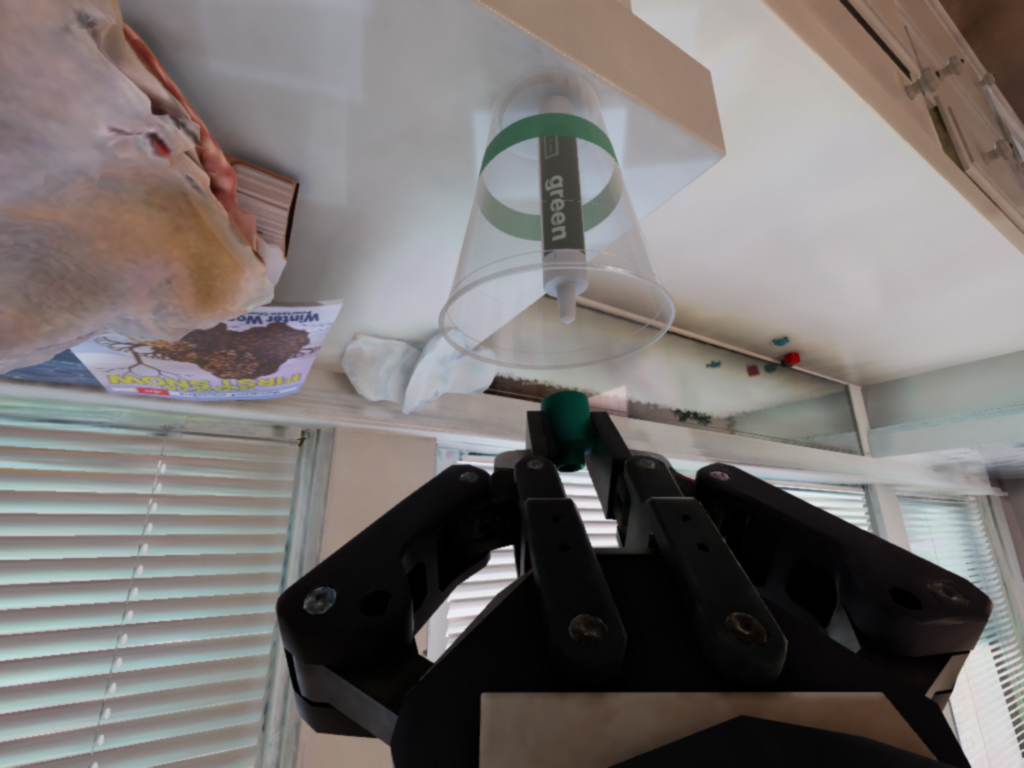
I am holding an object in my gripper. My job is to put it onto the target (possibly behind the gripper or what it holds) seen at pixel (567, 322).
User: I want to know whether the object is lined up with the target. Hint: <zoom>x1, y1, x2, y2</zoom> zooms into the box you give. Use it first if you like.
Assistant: <zoom>460, 260, 700, 500</zoom>
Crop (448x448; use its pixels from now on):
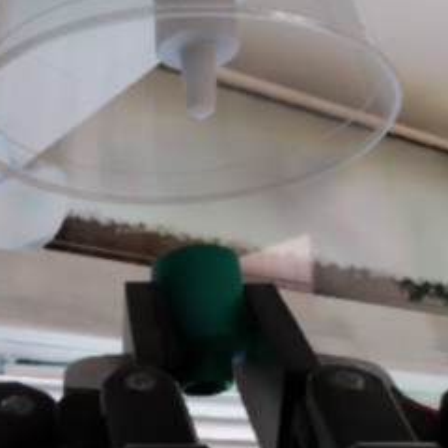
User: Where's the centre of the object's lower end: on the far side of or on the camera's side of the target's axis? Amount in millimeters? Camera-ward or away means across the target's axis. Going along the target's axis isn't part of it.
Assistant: far side, 7.0 mm
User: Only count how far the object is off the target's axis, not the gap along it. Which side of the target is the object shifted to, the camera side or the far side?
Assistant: The far side, 7.0 mm.
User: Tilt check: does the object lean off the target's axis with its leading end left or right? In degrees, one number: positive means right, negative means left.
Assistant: -2
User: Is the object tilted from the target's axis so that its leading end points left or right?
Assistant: left
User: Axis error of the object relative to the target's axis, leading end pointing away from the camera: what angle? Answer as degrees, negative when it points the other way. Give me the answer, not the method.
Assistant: 13
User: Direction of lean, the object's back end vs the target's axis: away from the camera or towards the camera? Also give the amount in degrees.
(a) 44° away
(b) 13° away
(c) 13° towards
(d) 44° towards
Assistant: c
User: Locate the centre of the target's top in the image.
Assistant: [201, 116]
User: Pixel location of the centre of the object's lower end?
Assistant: [194, 262]
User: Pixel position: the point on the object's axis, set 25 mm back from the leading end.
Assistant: [204, 377]
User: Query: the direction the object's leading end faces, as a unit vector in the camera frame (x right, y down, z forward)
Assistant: [-0.02, -0.86, 0.52]
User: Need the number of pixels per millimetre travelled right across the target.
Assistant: 4.8
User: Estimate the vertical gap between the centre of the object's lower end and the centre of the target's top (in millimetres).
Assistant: 29.7 mm
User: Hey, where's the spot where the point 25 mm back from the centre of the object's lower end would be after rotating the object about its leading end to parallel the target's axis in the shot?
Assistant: [200, 384]
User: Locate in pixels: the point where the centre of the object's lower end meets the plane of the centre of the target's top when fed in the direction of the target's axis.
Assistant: [187, 131]
